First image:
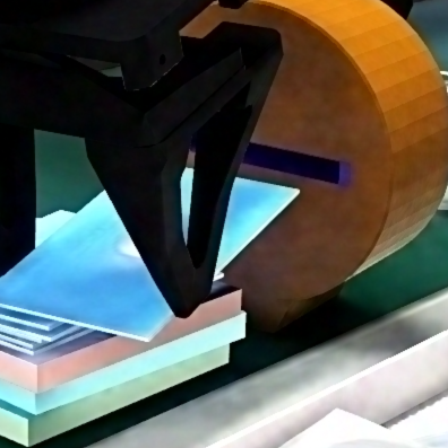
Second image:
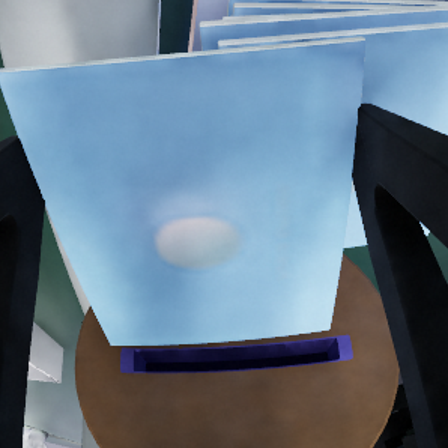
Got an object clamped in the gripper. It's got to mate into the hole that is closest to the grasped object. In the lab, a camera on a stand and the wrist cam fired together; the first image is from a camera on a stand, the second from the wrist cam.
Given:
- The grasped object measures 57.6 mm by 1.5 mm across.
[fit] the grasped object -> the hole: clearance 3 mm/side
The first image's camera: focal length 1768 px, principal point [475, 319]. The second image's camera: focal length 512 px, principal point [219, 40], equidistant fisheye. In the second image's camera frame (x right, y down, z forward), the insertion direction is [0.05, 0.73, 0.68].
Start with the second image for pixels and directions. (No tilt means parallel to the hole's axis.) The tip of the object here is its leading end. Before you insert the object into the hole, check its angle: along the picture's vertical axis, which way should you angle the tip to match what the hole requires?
Up
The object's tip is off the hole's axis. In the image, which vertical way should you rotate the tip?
Up
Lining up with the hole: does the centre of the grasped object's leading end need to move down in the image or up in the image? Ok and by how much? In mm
Up, 0.3 mm
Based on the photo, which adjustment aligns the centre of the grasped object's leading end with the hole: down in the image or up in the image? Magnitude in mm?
Up, 0.3 mm
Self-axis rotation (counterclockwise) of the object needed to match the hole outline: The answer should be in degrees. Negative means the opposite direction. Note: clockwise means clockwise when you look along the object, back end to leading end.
-1.2
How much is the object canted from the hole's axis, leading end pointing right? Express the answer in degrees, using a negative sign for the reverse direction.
+1.8
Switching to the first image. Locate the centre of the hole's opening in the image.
[254, 154]
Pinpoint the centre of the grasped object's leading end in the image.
[219, 175]
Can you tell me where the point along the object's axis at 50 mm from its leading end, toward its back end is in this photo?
[131, 254]
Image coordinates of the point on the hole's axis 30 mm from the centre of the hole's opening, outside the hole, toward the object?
[204, 175]
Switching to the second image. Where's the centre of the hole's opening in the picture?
[236, 358]
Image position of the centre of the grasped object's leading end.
[219, 340]
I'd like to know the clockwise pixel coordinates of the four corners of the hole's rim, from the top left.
[133, 349], [337, 337], [340, 359], [133, 371]
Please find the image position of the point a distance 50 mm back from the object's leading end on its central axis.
[199, 218]
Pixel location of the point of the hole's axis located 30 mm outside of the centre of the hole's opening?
[234, 336]
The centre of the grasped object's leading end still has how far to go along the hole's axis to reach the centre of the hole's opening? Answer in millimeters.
27.2 mm
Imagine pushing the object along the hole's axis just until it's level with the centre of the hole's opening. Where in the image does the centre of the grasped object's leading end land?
[223, 359]
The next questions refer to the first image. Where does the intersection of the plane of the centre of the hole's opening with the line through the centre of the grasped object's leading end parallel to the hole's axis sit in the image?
[264, 156]
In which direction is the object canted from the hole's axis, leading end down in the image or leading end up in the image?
Up
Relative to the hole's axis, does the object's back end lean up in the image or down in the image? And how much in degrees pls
Down, 12.8 degrees
